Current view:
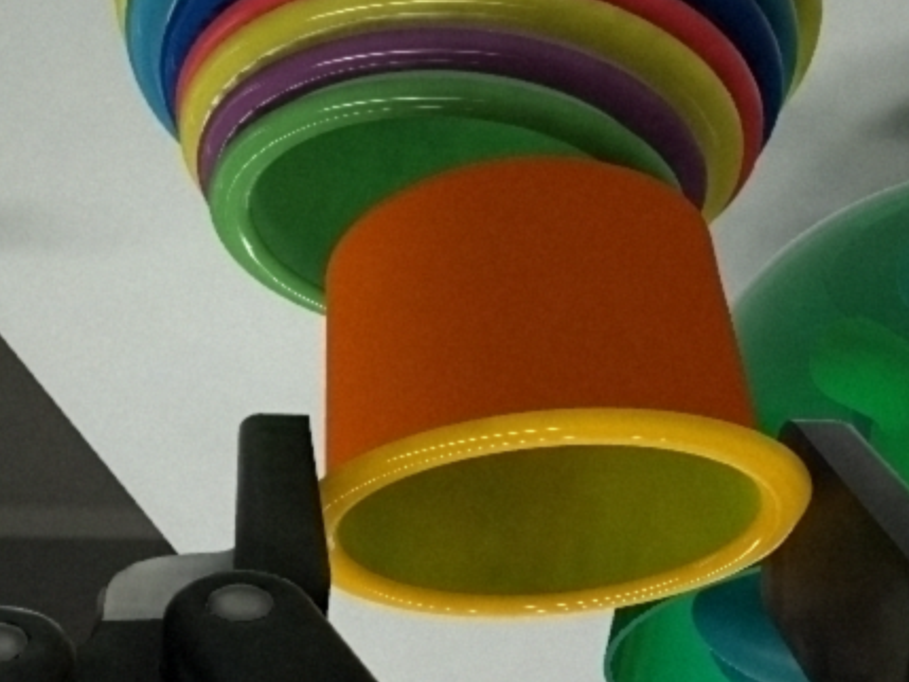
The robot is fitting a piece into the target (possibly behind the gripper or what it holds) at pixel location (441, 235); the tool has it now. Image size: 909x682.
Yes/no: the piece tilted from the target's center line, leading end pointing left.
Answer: Yes

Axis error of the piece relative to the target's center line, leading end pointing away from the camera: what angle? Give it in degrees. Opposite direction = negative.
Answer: 1

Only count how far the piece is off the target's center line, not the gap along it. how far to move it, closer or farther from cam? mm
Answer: farther, 6.1 mm

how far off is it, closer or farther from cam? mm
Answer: closer, 6.1 mm
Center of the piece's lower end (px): (513, 250)
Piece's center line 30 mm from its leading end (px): (543, 501)
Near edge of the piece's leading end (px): (523, 146)
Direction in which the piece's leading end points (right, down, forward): [-0.02, -0.87, 0.50]
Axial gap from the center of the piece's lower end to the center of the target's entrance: 5.2 mm
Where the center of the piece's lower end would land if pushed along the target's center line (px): (515, 211)
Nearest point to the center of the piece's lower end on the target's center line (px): (438, 274)
